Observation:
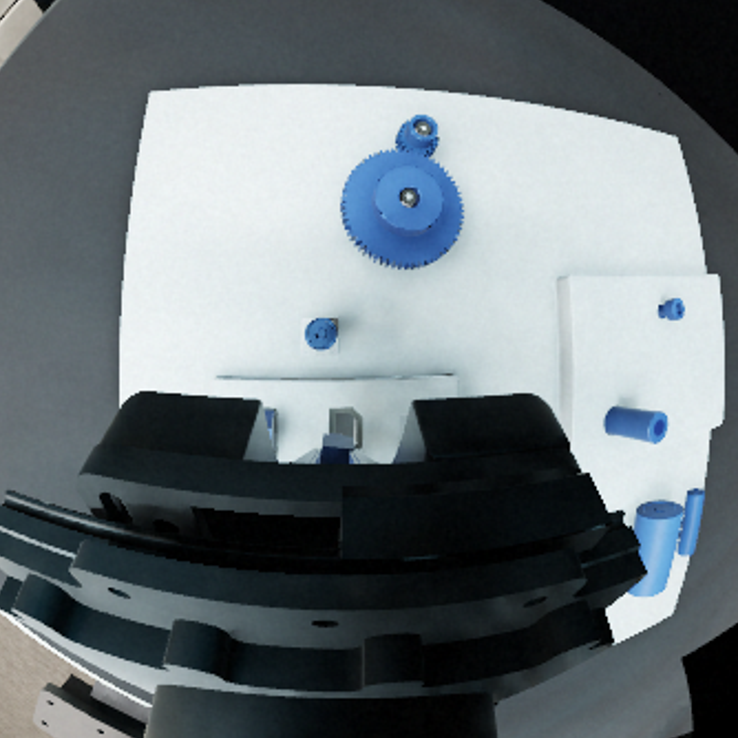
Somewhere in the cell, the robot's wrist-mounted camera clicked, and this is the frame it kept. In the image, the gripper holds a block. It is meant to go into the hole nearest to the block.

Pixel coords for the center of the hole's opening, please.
[345, 432]
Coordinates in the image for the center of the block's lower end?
[335, 451]
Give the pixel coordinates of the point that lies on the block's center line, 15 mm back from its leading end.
[334, 463]
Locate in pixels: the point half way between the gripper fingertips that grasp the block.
[333, 456]
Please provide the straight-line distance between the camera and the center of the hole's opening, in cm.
19.4 cm
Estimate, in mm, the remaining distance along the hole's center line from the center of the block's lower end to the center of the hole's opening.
Unclear from nearly end-on: probably 0 to 19 mm. A side view would settle it.
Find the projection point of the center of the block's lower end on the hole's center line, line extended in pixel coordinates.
[348, 438]
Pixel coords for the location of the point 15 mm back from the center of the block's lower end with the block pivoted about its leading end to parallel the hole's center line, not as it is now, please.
[337, 460]
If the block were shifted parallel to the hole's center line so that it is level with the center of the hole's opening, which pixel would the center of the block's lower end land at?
[333, 445]
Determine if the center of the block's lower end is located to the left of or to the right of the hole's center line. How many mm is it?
left, 5.6 mm
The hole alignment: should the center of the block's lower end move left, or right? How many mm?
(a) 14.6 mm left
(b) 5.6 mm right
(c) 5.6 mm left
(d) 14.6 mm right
b
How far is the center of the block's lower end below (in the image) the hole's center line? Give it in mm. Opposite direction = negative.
6.0
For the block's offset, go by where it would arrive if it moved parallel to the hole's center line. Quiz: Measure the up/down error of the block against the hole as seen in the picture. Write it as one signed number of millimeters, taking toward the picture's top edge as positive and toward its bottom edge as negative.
-6.0 mm
